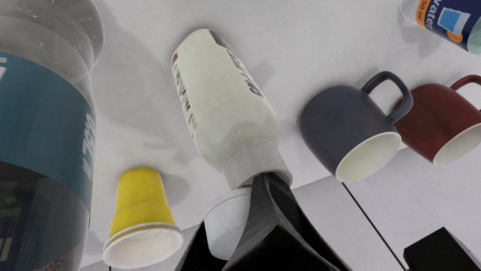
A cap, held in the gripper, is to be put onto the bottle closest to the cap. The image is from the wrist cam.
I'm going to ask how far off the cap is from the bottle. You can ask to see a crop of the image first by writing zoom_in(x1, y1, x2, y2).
zoom_in(150, 61, 360, 271)
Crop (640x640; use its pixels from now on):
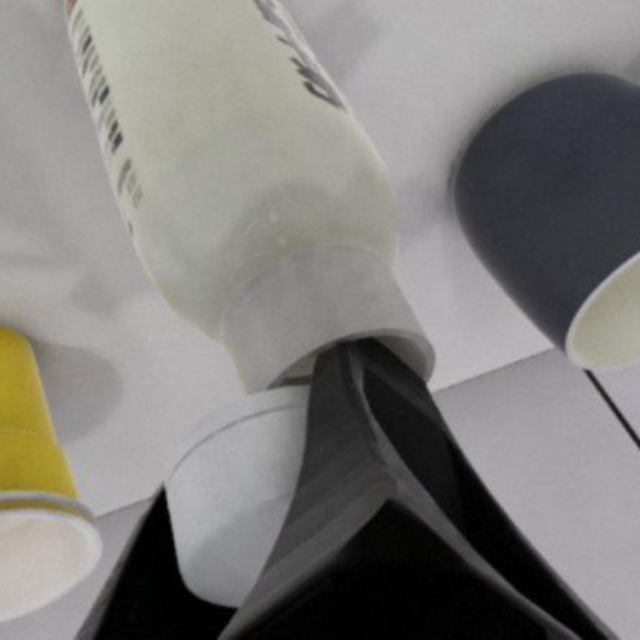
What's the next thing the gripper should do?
Swing the cap's rear end 4.1° to the right and 4.8° further from the camera, pivoting on its leading end. Shift the cap 15.6 mm to the right and 5.8 mm nearer to the camera. Then slide it straight on.
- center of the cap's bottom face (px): (275, 457)
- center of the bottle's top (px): (347, 392)
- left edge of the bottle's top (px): (256, 431)
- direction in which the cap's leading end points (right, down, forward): [-0.23, -0.64, 0.73]
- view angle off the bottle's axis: 60.7°
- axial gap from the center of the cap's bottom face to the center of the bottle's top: 2.9 mm
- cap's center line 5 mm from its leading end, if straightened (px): (285, 483)
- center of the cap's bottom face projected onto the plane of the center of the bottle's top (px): (270, 443)
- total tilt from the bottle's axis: 6.3°
